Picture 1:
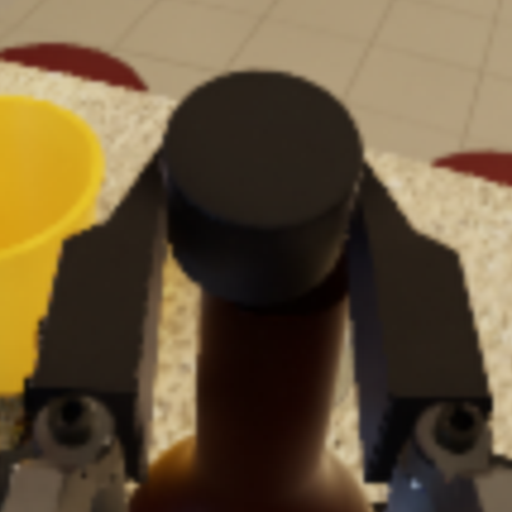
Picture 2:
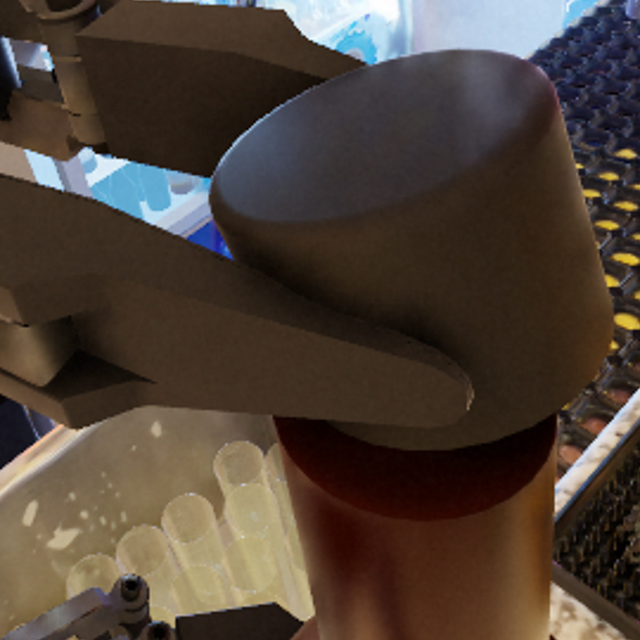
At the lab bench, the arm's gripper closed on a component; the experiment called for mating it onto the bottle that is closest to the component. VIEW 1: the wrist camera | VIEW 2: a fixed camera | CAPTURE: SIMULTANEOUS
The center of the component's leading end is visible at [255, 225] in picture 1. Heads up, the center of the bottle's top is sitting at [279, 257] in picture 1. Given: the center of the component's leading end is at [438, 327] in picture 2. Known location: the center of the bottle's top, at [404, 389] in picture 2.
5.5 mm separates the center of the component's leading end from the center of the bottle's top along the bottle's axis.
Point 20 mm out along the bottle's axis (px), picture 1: [289, 170]
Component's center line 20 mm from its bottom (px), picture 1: [262, 156]
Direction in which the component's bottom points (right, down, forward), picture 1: [-0.11, 0.48, 0.87]
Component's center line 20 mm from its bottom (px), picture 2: [375, 165]
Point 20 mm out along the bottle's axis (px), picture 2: [391, 243]
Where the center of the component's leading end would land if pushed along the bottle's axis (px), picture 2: [440, 363]
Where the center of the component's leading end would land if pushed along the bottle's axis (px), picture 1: [253, 247]
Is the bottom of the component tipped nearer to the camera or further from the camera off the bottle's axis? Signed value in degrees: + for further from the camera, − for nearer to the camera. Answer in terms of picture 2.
-5
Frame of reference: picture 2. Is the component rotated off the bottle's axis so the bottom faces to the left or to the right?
Right
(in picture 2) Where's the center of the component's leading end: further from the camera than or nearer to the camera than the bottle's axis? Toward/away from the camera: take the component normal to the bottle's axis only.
Further
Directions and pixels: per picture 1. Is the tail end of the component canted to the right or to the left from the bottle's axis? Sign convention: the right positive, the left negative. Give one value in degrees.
1
